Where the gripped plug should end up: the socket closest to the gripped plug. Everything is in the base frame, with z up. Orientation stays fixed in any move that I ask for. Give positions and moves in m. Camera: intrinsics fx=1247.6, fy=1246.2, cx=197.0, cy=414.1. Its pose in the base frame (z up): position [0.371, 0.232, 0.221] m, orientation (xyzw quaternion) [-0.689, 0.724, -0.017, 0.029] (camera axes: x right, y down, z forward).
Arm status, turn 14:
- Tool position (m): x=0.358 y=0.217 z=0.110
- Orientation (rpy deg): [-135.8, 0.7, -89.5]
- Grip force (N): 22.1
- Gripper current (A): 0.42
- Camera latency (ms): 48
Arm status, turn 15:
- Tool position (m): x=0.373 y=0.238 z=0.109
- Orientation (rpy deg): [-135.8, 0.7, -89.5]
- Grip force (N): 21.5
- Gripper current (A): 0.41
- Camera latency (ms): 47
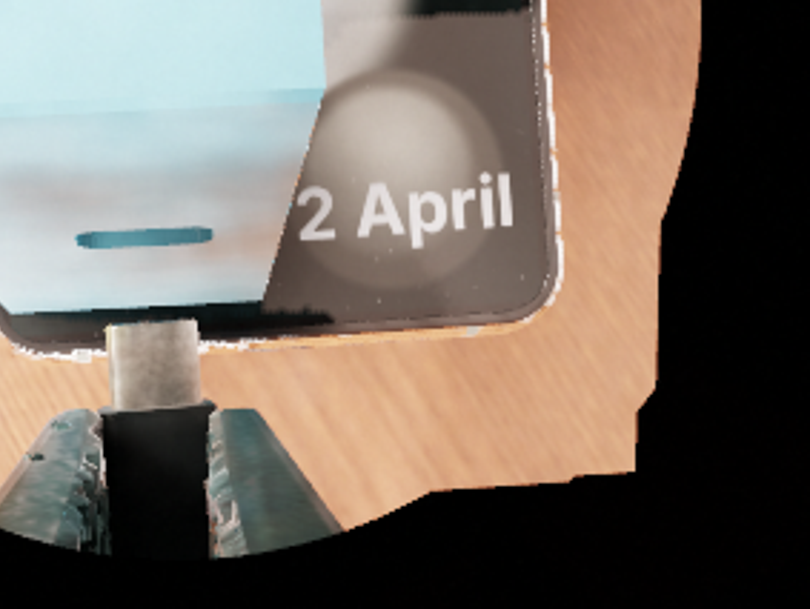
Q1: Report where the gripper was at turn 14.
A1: x=0.358 y=0.217 z=0.110
